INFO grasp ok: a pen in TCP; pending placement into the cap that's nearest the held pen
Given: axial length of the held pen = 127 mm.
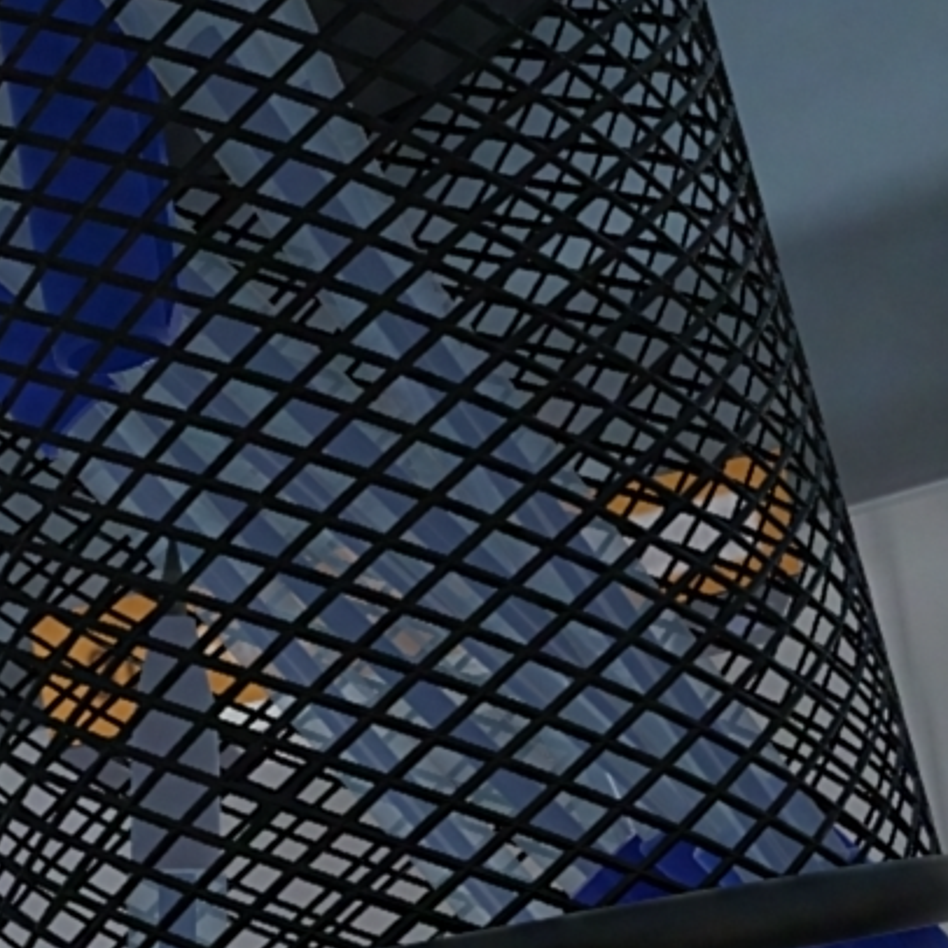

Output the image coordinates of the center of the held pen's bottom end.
(172, 539)
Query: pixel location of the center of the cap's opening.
(115, 354)
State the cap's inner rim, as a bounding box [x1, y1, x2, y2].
[67, 333, 162, 373]
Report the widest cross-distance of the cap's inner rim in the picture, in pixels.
97 px
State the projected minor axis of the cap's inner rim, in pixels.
36 px
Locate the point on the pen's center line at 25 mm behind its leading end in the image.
(176, 875)
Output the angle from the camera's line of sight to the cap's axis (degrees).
70°
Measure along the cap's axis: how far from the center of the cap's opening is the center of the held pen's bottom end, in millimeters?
15.9 mm
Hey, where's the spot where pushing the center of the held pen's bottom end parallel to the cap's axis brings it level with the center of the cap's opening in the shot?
(134, 325)
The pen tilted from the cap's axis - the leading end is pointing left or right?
right
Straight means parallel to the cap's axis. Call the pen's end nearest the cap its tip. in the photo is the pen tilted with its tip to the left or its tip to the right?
right
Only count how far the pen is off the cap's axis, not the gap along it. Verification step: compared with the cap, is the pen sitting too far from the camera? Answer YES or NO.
NO
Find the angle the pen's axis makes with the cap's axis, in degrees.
10°
